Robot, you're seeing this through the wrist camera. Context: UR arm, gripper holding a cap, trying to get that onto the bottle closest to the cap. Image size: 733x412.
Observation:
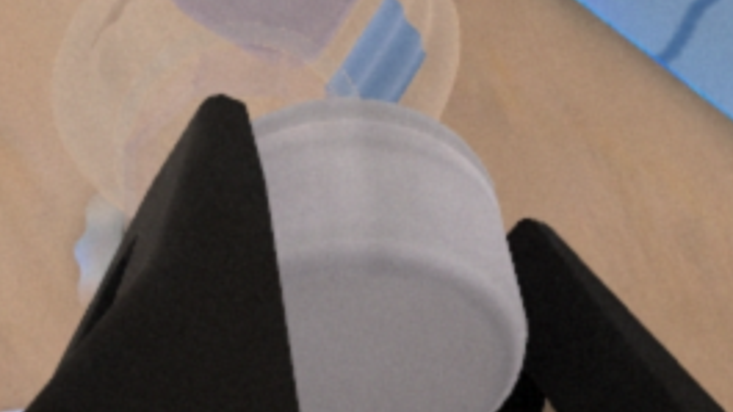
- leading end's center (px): [340, 206]
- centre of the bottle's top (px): [238, 193]
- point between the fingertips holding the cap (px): [358, 202]
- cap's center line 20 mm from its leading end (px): [348, 361]
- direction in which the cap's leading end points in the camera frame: [-0.08, -0.58, 0.81]
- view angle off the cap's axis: 44 degrees
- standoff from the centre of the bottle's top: 0.0082 m
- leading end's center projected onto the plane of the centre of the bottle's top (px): [337, 180]
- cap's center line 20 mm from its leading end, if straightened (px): [348, 290]
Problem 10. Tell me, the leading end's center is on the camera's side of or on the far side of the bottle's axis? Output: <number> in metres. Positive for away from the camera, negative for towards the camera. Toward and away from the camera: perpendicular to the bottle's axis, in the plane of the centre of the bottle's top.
-0.0018
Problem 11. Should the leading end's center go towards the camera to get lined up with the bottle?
no
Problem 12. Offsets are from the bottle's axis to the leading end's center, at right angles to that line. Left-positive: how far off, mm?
-11.1 mm
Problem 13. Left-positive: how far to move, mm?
11.1 mm
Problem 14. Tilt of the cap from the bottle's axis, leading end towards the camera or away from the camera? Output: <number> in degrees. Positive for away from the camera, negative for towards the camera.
-22
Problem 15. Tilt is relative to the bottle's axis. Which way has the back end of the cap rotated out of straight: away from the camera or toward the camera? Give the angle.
Away from the camera, 22°
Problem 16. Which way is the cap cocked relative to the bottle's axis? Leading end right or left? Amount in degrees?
left, 1 degree
